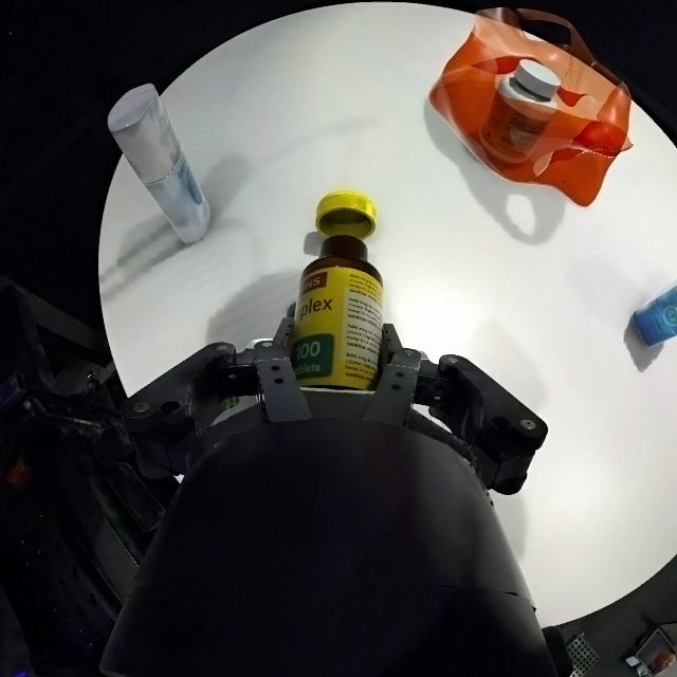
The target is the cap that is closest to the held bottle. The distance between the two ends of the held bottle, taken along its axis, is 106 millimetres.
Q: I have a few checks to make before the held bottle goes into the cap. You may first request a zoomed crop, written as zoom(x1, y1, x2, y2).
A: zoom(220, 100, 520, 400)
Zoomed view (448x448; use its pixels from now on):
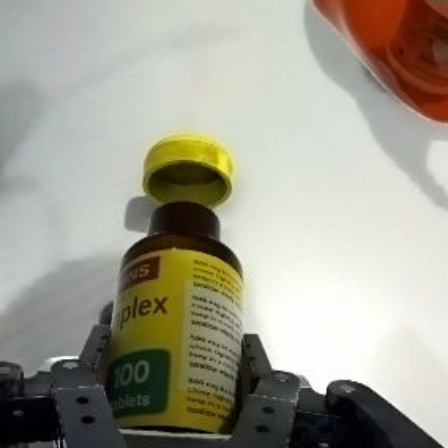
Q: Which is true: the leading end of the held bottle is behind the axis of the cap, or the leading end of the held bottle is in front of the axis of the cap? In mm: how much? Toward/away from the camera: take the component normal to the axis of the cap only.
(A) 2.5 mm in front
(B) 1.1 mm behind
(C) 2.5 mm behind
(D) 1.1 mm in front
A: C
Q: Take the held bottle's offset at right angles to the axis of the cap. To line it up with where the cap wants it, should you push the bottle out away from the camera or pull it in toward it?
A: Pull in
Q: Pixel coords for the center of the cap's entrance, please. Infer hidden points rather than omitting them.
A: (186, 187)
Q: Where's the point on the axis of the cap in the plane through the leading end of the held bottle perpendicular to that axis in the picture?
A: (184, 223)
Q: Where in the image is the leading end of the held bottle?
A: (184, 226)
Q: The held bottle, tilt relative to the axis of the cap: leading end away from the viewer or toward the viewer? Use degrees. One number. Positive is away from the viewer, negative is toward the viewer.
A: 11
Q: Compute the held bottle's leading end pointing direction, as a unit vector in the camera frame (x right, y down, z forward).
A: [0.06, -0.89, 0.46]
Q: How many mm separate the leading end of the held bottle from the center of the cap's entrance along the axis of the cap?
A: 19.0 mm
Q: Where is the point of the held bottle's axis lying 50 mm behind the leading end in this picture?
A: (177, 326)
